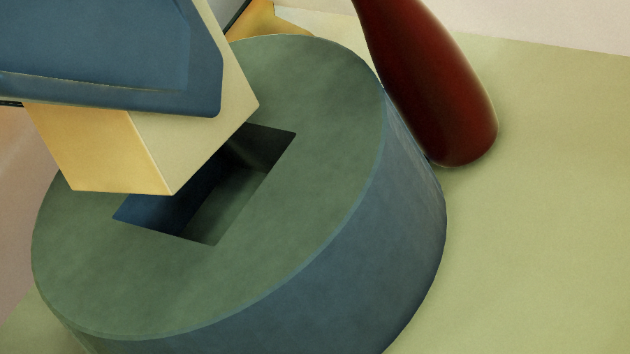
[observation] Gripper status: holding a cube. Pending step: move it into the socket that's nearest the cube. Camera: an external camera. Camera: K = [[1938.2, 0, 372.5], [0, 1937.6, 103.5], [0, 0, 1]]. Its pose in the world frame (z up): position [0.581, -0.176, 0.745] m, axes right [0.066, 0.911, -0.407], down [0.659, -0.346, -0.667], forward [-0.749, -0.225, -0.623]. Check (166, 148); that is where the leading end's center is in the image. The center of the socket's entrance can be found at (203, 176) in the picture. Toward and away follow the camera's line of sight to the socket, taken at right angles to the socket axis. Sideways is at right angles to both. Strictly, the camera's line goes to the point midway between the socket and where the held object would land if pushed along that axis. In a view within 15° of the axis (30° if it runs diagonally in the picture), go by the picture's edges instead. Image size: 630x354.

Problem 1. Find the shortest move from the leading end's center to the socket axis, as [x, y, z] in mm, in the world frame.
[-1.4, 2.4, 0.0]
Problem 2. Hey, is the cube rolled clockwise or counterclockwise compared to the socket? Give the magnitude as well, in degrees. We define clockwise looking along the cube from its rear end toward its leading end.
5° counterclockwise
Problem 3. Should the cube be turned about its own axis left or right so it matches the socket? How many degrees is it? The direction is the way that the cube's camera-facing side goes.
5° left
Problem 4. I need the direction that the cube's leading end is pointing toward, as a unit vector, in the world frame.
[0.22, -0.03, -0.97]
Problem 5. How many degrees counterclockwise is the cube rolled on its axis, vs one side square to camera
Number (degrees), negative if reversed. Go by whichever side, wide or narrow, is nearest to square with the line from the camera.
36
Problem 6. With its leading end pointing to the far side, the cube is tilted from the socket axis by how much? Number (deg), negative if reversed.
-11
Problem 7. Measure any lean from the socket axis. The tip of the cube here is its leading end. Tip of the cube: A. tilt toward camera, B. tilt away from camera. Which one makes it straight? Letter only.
B
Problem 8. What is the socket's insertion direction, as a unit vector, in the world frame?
[0.00, 0.00, -1.00]
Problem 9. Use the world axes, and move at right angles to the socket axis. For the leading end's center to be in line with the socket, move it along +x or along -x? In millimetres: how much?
1.4 mm -x
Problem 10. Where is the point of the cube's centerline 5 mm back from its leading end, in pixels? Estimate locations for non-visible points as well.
(155, 128)
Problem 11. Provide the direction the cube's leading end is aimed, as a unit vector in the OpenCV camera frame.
[0.38, 0.81, 0.45]
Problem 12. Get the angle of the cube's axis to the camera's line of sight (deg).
65
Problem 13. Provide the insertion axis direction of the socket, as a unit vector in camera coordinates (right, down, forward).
[0.41, 0.67, 0.62]
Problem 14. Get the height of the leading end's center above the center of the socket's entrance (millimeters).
11.3
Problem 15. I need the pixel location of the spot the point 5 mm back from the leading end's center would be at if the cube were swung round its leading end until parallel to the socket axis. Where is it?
(154, 132)
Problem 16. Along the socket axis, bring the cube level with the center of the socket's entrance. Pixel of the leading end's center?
(192, 185)
